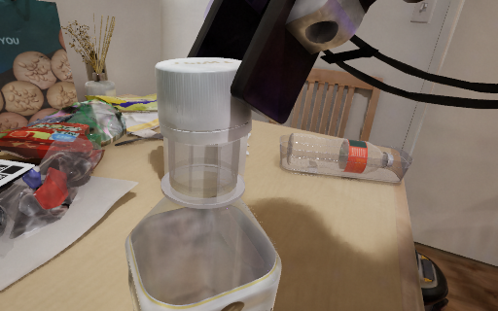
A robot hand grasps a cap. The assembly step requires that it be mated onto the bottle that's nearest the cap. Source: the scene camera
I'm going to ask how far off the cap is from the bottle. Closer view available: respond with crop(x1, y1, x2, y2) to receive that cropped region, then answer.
crop(110, 40, 260, 190)
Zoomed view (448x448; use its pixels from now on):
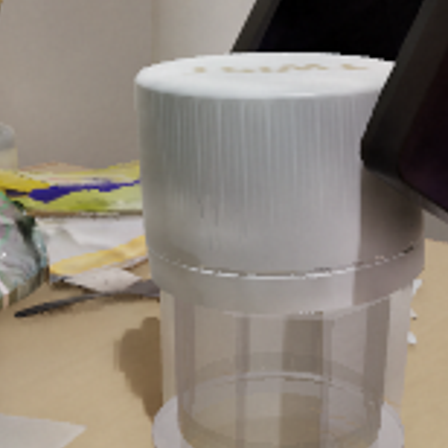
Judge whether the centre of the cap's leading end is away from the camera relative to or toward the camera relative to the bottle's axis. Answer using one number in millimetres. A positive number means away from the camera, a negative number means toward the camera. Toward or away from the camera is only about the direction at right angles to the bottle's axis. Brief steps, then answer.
Lower end at [289, 260], bottle at [284, 279]
Gap along the axis ≈ 3.1 mm
Pushed straight on, it lands at [289, 284]
Its miss has a component of 4.6 px toward the camera
Scale that way ≈ 2.85 px/mm
Offset = 4.6 / 2.85 = 1.6 mm
Answer: -1.6
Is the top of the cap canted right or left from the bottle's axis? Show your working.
Lower end at [289, 260]
20 mm back along its center line: [279, 85]
If it were straight, that would be at [295, 84]
The difference has a component of 16.0 px left
At about 9.36 px/mm, that's 16.0 / 9.36 = 1.7 mm
Its top leans asin(1.7 / 20) = 5° that way, so its lower end points right
Answer: left
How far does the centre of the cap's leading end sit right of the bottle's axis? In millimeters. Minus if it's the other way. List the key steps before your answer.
Lower end at [289, 260], bottle at [284, 279]
Gap along the axis ≈ 3.1 mm
Pushed straight on, it lands at [289, 284]
Its miss has a component of 4.8 px right
Scale that way ≈ 8.42 px/mm
Offset = 4.8 / 8.42 = 0.6 mm
Answer: 0.6
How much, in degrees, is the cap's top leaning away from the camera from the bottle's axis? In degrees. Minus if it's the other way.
-1
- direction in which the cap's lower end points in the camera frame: [-0.01, 0.90, 0.43]
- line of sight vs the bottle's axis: 70°
